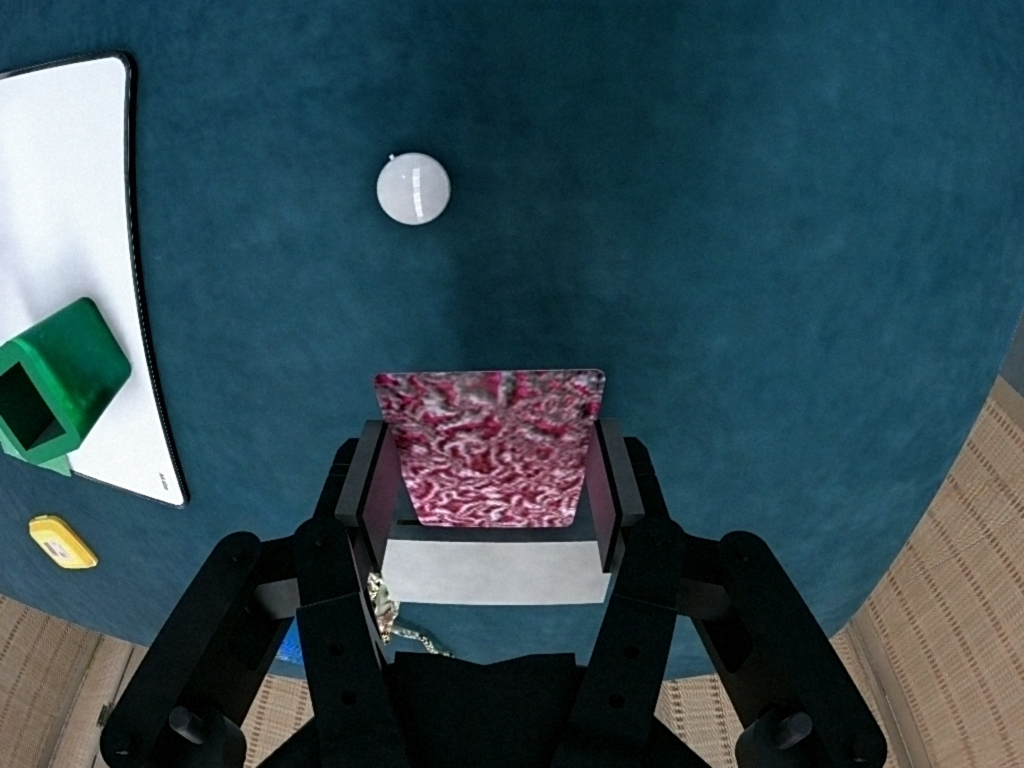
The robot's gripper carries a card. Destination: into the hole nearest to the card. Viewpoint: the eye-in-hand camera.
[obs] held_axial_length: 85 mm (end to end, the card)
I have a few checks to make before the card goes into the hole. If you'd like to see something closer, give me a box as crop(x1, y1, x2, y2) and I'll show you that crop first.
crop(320, 270, 690, 640)
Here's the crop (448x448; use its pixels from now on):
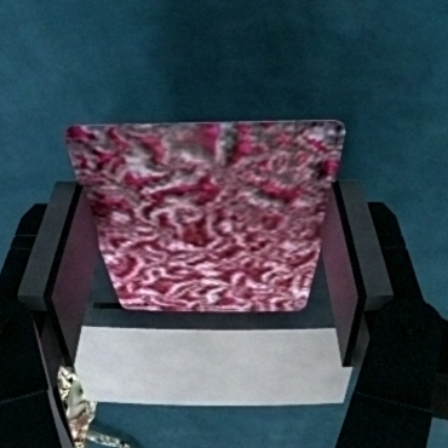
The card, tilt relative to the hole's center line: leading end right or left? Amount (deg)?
Right, 1 degree
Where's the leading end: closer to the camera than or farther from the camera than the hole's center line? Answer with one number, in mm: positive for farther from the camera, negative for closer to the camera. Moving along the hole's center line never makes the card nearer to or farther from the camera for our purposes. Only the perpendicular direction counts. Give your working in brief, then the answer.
Leading end at (213, 310), hole at (189, 307)
Gap along the axis ≈ 5.0 mm
Pushed straight in, it lands at (213, 320)
Its miss has a component of 14.6 px closer to the camera
Scale that way ≈ 2.4 px/mm
Offset = 14.6 / 2.4 = 6.1 mm
Answer: -6.1
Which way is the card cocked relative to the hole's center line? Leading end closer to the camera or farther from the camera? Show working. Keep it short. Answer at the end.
If it were straight, the card would be seen about 40° from end-on
It's seen about 25° from end-on
Its tail end leans 40 - 25 = 15° closer to the camera, so its leading end points farther from the camera
Answer: Farther
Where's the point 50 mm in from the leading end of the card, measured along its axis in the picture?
(208, 223)
